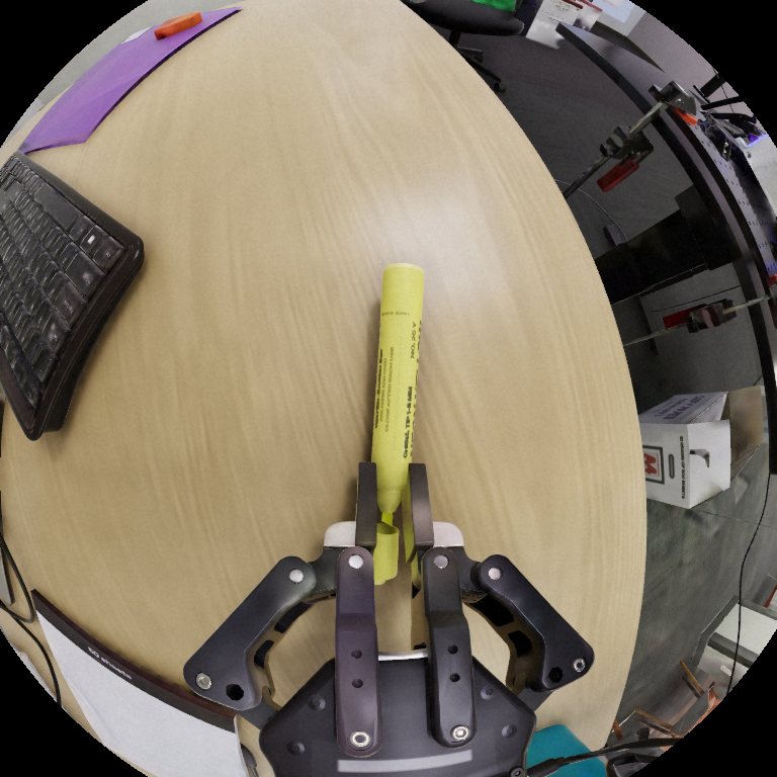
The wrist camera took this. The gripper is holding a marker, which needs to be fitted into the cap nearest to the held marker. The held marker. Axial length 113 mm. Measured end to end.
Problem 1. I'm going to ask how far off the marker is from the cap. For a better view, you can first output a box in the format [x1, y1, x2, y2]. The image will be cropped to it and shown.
[340, 460, 450, 570]
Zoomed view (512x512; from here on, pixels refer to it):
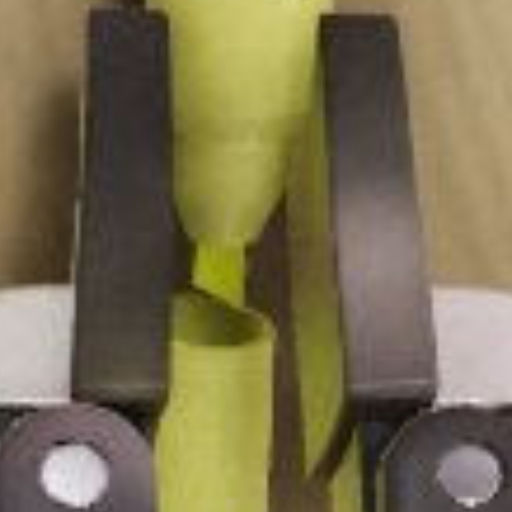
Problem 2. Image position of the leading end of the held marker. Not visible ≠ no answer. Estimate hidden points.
(226, 304)
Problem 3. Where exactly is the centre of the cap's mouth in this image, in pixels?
(199, 321)
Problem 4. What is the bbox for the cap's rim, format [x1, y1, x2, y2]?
[132, 297, 266, 347]
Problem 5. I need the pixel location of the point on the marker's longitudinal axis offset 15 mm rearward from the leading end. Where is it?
(237, 161)
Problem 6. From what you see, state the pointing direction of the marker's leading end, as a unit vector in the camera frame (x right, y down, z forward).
[-0.07, 1.00, 0.02]
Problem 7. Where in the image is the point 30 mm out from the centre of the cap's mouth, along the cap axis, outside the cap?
(239, 22)
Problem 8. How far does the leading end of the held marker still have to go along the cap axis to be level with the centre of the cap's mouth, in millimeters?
2.2 mm
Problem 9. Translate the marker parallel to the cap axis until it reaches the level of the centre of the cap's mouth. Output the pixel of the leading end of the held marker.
(223, 325)
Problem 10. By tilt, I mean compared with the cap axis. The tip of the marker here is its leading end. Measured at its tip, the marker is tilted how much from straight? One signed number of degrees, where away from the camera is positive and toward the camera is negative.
+5.9°
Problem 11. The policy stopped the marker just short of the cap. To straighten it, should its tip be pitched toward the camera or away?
Its tip should be pitched toward the camera.
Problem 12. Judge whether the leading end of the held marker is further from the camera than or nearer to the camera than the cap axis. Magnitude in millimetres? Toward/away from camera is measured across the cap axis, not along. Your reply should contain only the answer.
0.1 mm nearer
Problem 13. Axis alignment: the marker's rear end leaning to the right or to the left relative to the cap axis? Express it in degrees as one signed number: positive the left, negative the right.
3.2
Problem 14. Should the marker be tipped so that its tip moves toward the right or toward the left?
Its tip should move toward the left.
